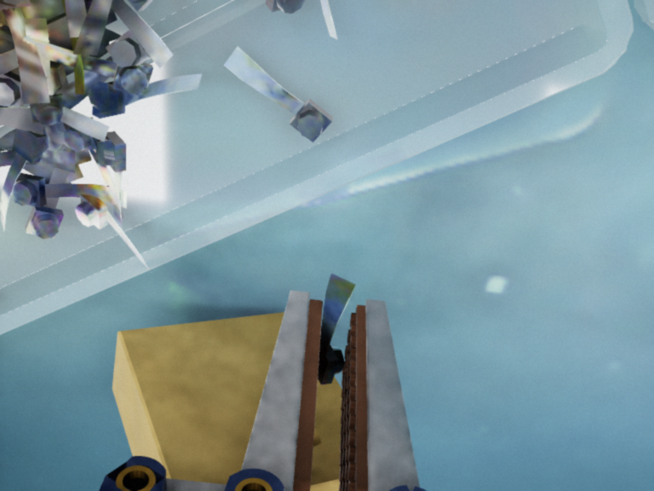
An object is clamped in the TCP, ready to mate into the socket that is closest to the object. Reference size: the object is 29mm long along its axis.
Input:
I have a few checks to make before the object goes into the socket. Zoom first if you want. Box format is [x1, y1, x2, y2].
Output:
[150, 220, 420, 490]
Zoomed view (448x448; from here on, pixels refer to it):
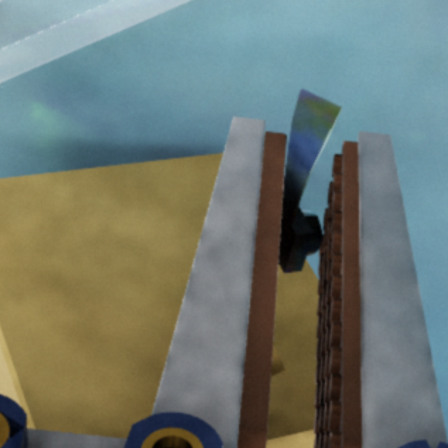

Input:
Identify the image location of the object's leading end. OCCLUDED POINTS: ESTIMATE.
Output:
(290, 253)

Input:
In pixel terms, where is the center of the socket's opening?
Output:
(236, 349)

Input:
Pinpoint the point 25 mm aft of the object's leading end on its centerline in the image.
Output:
(330, 119)

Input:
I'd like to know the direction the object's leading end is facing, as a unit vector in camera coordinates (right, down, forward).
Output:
[-0.21, 0.80, 0.56]

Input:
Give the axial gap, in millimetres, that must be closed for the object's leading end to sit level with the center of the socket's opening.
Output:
16.5 mm

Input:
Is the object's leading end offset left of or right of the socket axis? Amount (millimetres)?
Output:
Right, 3.6 mm

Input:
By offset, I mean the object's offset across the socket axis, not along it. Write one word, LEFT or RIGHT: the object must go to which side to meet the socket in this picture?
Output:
LEFT

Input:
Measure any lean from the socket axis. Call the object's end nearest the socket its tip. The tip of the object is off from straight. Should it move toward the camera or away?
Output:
toward

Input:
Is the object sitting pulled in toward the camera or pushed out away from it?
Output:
Pushed out away from the camera, 4.9 mm.

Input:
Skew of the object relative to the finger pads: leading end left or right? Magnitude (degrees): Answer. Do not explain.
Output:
Left, 6°
